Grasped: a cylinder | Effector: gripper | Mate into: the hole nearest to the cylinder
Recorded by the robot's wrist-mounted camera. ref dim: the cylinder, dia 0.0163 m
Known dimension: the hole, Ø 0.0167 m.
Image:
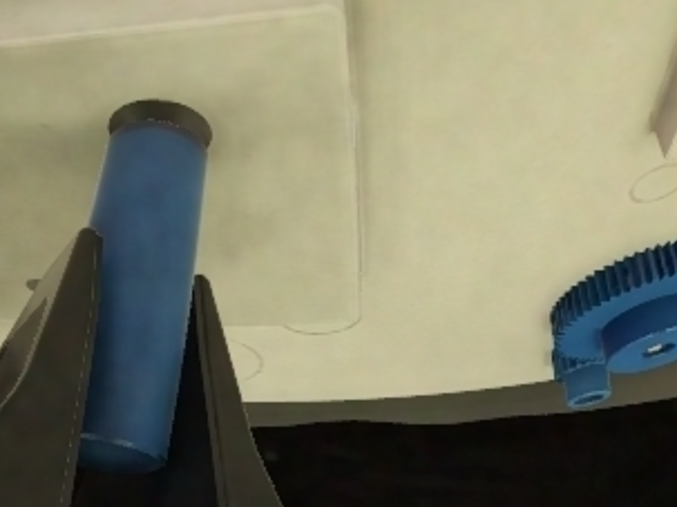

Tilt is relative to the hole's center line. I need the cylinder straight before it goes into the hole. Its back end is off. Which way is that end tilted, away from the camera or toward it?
Toward the camera.
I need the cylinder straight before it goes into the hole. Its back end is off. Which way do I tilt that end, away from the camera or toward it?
Away from the camera.
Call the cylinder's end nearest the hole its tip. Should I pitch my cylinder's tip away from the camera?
No.
